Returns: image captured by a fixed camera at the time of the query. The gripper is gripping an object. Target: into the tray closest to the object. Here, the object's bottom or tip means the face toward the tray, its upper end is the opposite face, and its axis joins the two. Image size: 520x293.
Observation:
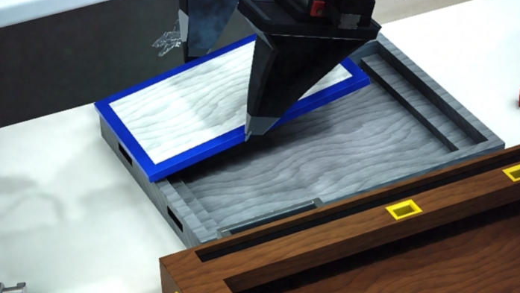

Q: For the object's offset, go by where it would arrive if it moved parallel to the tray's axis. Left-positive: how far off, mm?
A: 32.8 mm
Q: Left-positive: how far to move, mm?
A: -32.8 mm
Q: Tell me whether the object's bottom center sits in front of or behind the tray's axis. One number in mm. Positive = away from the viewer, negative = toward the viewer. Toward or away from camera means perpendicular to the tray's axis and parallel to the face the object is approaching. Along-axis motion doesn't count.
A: 13.8
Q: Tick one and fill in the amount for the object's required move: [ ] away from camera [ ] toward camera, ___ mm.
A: Toward camera, 13.8 mm
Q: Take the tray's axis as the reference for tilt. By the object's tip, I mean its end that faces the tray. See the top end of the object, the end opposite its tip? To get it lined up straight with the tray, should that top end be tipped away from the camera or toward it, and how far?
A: Away from the camera, 3 degrees.
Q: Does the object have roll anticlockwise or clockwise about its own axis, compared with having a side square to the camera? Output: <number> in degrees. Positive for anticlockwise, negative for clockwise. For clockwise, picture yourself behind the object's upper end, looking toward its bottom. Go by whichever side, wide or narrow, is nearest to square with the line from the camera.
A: 17
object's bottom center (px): (231, 97)
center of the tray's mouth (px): (299, 127)
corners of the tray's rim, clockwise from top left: (115, 116), (377, 39), (490, 140), (207, 232)
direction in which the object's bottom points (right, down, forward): [0.17, 0.77, 0.61]
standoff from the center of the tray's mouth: 10.3 mm
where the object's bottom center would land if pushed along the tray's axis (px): (232, 115)
